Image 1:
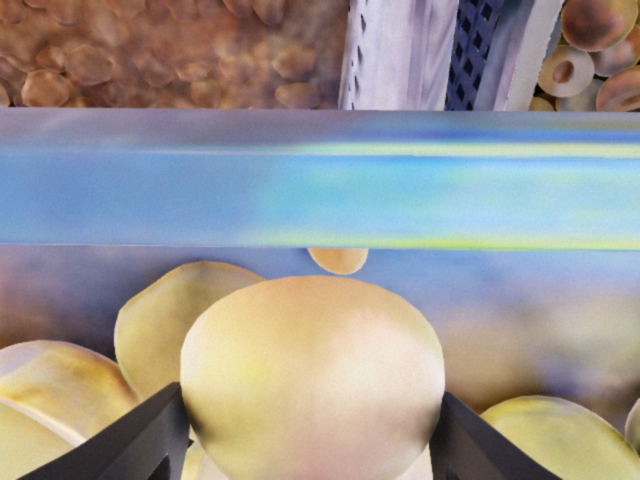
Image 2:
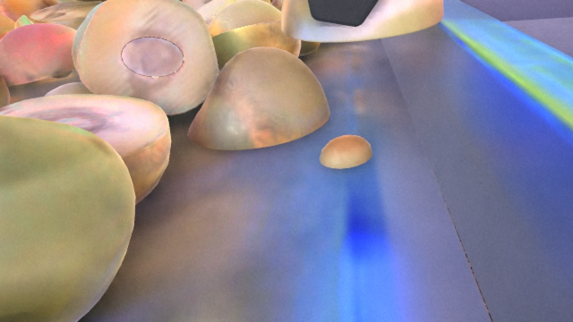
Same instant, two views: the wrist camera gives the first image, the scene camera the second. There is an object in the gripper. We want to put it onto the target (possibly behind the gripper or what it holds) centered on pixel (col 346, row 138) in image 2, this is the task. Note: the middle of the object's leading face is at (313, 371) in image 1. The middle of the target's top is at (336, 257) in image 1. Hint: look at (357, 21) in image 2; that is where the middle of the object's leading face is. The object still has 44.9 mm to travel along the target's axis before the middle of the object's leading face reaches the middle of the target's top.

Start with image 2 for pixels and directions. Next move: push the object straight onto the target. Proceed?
Not yet. Shift the object 3.5 mm left and 5.7 mm to the near side. Then push it straight on.

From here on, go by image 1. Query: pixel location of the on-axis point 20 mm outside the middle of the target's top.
(337, 305)

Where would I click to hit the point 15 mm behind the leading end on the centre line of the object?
(312, 434)

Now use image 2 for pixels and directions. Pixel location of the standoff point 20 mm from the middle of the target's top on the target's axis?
(346, 93)

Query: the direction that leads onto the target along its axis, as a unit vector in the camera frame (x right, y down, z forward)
[0.09, 0.84, 0.54]

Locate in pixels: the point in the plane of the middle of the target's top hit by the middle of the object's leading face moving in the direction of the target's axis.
(354, 132)

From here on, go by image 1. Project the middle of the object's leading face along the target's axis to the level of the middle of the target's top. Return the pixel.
(317, 247)

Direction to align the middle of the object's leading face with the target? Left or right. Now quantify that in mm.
5.5 mm right

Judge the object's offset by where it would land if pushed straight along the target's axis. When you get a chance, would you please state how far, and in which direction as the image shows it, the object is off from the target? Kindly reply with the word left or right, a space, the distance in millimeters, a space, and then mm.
left 5.5 mm

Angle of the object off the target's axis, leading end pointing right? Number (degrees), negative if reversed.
0
